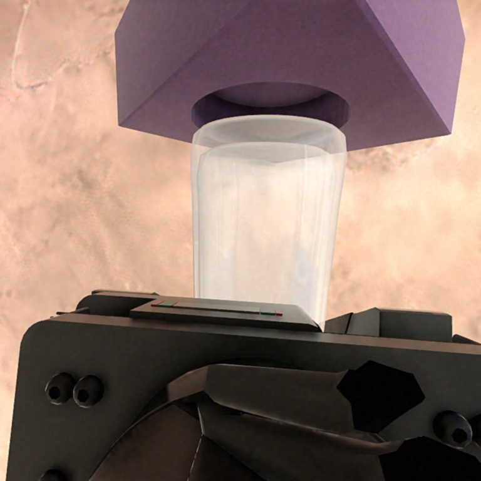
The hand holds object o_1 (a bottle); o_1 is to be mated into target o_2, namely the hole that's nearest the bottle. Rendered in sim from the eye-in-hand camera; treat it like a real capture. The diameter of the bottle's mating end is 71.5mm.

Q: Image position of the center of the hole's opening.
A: (267, 123)
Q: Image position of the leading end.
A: (267, 135)
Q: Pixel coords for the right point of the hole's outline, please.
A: (346, 122)
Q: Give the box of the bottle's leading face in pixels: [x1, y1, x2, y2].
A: [197, 112, 342, 147]
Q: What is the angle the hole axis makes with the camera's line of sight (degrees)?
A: 70.7 deg
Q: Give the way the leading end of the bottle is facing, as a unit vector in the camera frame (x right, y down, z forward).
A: [0.03, -0.98, -0.22]
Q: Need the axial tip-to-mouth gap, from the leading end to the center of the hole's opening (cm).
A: 0.67 cm
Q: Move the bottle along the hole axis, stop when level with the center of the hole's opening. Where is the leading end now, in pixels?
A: (268, 120)
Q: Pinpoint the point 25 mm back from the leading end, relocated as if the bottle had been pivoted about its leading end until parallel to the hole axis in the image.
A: (264, 189)
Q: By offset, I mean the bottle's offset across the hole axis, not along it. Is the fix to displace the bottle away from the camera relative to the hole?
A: Yes
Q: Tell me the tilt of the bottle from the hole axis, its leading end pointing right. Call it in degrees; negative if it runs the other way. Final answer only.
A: 0.6
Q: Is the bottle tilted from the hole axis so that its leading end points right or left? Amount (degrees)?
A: right, 0.6 deg
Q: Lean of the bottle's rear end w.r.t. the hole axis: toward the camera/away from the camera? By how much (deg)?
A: away, 4.7 deg
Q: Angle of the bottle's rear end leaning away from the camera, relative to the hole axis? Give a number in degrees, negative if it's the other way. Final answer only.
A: 4.7
